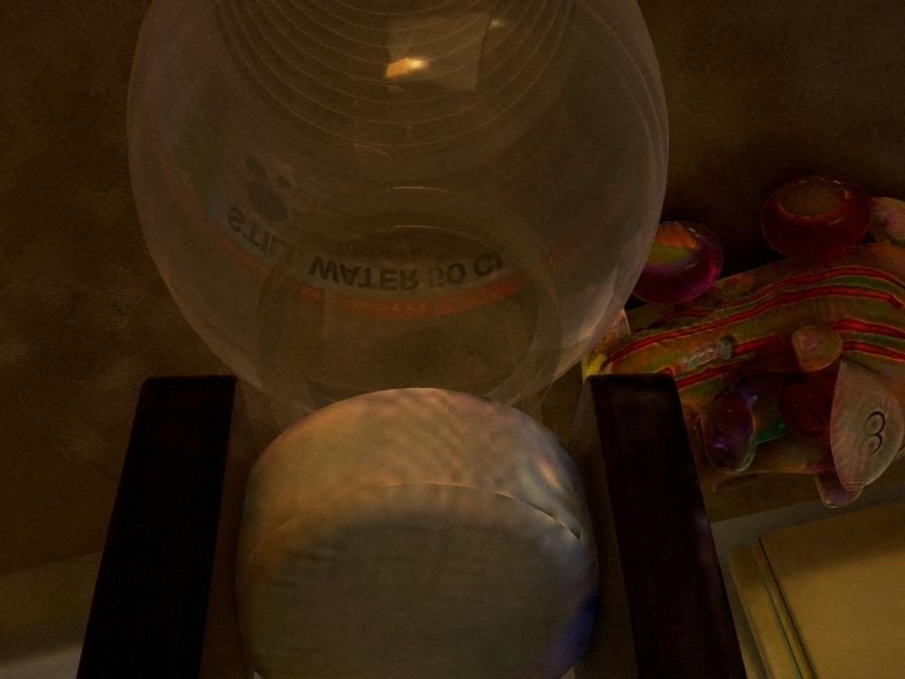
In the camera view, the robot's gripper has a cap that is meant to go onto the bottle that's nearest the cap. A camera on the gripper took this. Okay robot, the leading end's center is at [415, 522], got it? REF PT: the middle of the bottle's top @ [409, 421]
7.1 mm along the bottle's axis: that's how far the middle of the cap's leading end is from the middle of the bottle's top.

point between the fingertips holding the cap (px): [415, 440]
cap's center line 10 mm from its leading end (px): [418, 620]
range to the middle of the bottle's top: 8.2 cm
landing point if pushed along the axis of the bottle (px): [413, 459]

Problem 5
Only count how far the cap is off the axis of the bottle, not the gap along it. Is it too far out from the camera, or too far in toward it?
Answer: Too far out from the camera, 4.8 mm.

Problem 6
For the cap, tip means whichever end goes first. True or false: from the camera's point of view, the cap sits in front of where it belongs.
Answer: False

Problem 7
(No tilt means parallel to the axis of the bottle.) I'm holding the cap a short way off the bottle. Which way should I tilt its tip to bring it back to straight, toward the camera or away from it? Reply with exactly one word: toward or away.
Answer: toward

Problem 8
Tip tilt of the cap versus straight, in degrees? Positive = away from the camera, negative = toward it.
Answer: +4°
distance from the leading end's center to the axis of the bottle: 4.8 mm
